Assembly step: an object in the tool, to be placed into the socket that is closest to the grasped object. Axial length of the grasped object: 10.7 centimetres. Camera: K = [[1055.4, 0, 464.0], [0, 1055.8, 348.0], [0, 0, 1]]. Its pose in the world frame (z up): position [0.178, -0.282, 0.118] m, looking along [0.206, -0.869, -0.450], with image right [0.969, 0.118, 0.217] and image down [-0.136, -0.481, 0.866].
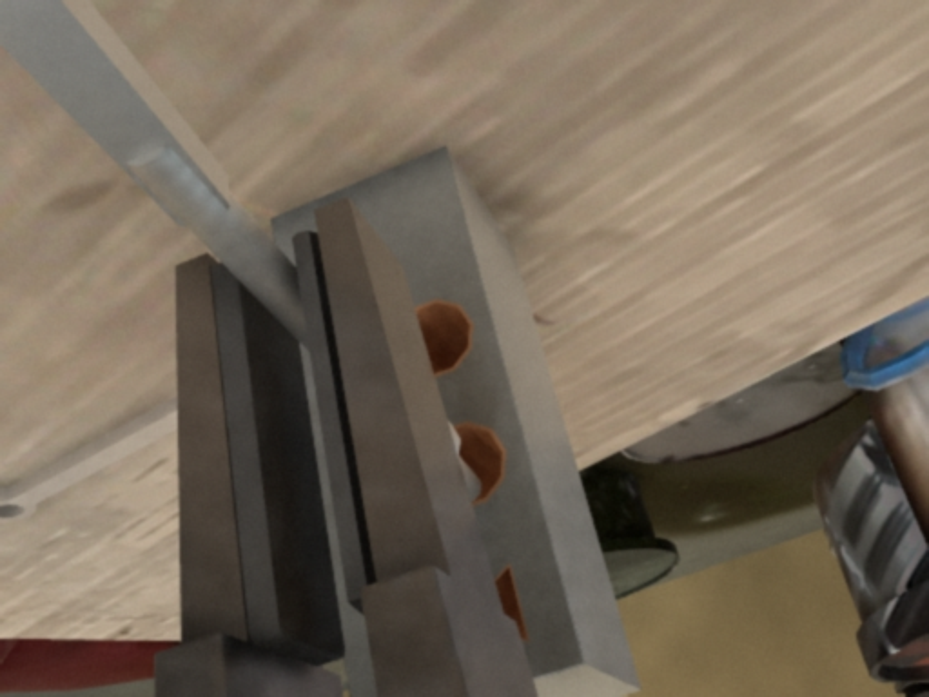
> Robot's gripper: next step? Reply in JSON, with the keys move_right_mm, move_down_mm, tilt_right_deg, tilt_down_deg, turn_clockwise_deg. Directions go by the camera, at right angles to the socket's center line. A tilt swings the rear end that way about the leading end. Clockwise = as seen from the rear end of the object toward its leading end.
{"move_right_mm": -0.9, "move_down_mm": -4.1, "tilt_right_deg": 1, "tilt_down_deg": 7, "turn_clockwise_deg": 0}

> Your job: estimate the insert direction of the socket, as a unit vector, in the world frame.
[0.45, -0.89, 0.00]

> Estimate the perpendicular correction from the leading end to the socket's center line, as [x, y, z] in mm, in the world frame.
[0.1, 0.0, -4.2]
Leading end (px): (467, 488)
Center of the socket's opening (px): (463, 464)
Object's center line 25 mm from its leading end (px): (404, 419)
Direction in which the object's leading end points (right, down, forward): [0.34, 0.48, 0.81]
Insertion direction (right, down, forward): [0.33, 0.37, 0.87]
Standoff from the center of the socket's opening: 1.1 mm
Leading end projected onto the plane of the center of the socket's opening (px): (469, 490)
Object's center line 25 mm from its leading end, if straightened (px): (404, 441)
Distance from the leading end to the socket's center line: 4.2 mm
